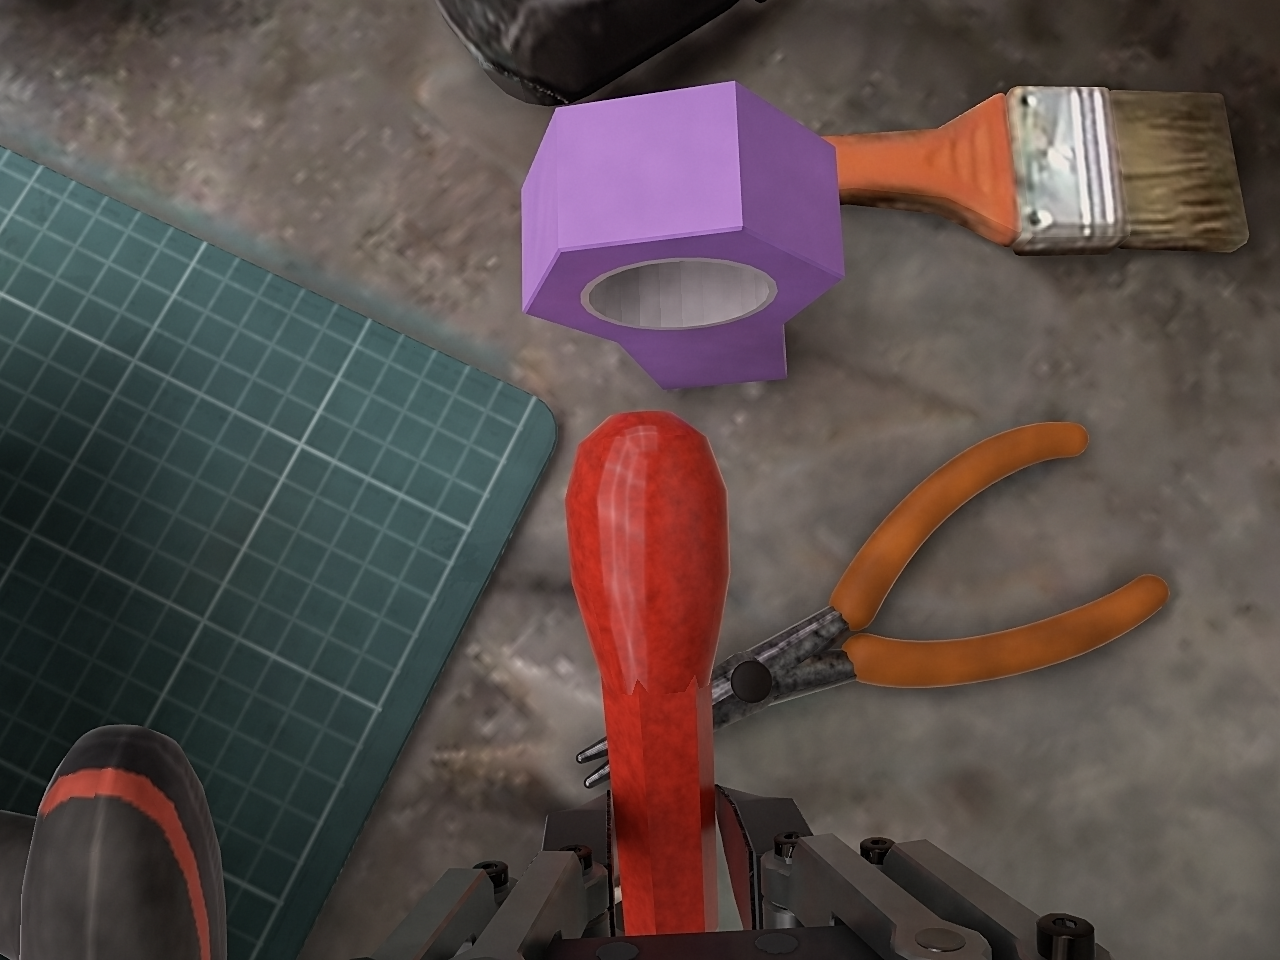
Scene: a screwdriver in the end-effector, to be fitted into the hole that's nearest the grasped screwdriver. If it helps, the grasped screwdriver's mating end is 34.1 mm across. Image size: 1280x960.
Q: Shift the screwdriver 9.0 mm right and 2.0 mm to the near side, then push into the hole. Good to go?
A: No. Tilt the screwdriver's back end 8° to the near side, pivoting on its leading end. Then make that move, and guide it straight in.
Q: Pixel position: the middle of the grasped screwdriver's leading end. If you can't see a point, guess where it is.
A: (640, 415)
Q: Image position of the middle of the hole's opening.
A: (678, 297)
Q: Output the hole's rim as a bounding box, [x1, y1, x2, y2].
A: [589, 261, 769, 327]
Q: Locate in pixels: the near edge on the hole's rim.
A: (679, 261)
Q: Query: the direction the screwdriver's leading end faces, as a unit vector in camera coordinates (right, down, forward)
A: [-0.06, -1.00, 0.05]
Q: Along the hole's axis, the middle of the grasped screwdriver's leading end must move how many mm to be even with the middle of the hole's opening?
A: 25.7 mm
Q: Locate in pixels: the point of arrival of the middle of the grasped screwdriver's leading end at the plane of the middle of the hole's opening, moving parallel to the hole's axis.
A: (637, 302)
